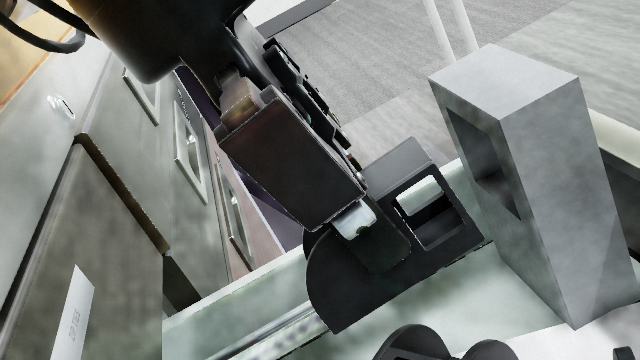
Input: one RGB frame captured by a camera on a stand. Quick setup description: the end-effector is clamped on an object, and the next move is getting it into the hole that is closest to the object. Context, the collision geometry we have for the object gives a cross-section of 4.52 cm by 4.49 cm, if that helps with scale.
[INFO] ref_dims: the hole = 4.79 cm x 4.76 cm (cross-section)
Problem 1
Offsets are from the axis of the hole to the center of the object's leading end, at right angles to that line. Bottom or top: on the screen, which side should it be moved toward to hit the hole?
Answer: top

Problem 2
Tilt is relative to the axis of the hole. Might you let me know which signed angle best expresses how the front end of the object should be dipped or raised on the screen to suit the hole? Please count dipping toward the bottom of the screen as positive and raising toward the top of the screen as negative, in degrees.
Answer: +5°

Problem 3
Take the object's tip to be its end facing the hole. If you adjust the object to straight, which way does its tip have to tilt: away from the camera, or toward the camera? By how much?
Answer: Away from the camera, 10 degrees

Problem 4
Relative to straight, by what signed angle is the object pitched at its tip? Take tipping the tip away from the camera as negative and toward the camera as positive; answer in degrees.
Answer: +10°

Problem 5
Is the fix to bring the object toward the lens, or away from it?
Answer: Away from the lens, 6.1 mm.
